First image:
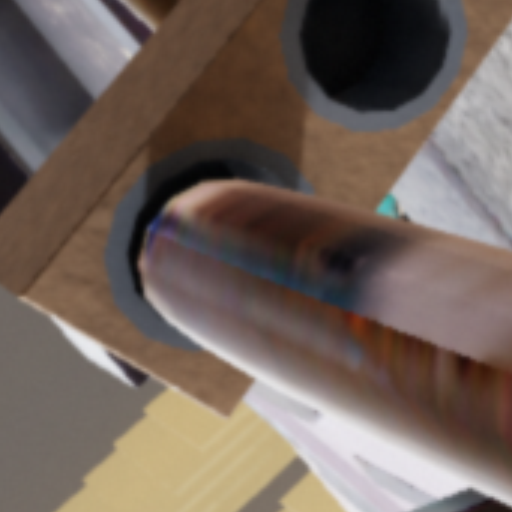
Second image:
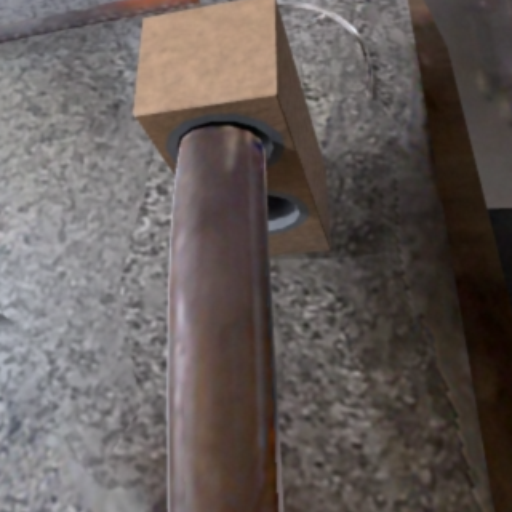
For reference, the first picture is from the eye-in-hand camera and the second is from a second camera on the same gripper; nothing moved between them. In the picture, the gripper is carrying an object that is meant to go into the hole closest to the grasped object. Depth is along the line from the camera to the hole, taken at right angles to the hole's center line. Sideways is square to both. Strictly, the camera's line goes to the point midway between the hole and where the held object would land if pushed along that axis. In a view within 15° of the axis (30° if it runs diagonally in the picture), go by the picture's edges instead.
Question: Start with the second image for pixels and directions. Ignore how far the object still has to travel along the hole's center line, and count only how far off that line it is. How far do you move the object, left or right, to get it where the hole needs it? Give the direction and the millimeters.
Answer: 1 mm right
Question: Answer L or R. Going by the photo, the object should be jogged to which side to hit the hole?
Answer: R
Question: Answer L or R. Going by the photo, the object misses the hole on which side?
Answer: L
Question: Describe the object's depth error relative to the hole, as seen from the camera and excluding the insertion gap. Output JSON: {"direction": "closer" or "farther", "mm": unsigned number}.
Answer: {"direction": "closer", "mm": 1}
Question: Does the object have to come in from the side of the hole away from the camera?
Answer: No
